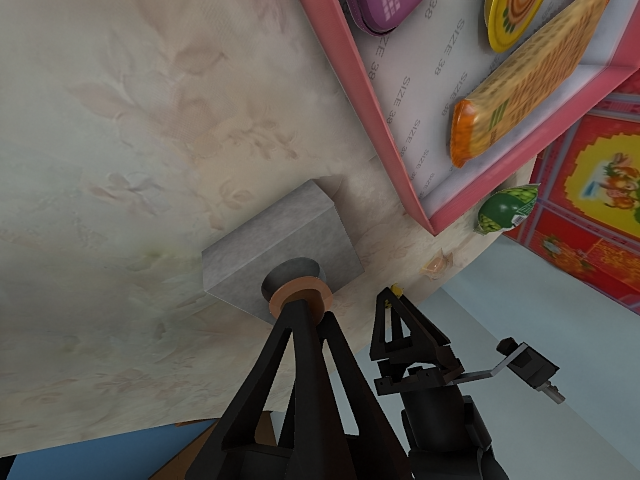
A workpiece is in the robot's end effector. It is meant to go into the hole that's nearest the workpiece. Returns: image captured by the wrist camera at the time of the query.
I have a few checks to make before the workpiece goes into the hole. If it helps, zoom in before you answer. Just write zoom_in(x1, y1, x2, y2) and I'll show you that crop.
zoom_in(220, 220, 350, 350)
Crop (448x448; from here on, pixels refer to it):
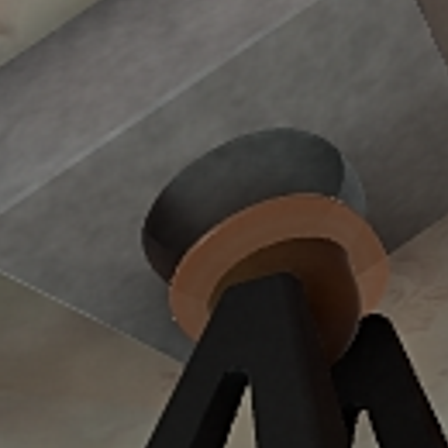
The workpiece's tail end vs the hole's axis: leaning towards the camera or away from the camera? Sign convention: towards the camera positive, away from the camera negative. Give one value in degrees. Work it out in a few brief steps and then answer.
If it were straight, the workpiece would be seen about 60° from end-on
It's seen about 56° from end-on
Its tail end leans 60 - 56 = 4° towards the camera, so its leading end points away from the camera
=> 4
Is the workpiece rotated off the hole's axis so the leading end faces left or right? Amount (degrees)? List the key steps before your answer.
Leading end at (290,282)
10 mm back along its center line: (308,327)
If it were straight, that would be at (311,327)
The difference has a component of 3.0 px left
At about 5.75 px/mm, that's 3.0 / 5.75 = 0.5 mm
Its tail end leans asin(0.5 / 10) = 3° that way, so its leading end points right
=> right, 3 deg
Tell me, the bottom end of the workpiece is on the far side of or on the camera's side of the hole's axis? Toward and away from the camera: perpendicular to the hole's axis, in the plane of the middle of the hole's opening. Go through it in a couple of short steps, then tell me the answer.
Leading end at (290,282), hole at (268,224)
Gap along the axis ≈ 7.6 mm
Pushed straight in, it lands at (276,251)
Its miss has a component of 27.4 px away from the camera
Scale that way ≈ 2.99 px/mm
Offset = 27.4 / 2.99 = 9.2 mm
=> far side
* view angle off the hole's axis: 55 deg
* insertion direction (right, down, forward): [-0.43, -0.60, 0.68]
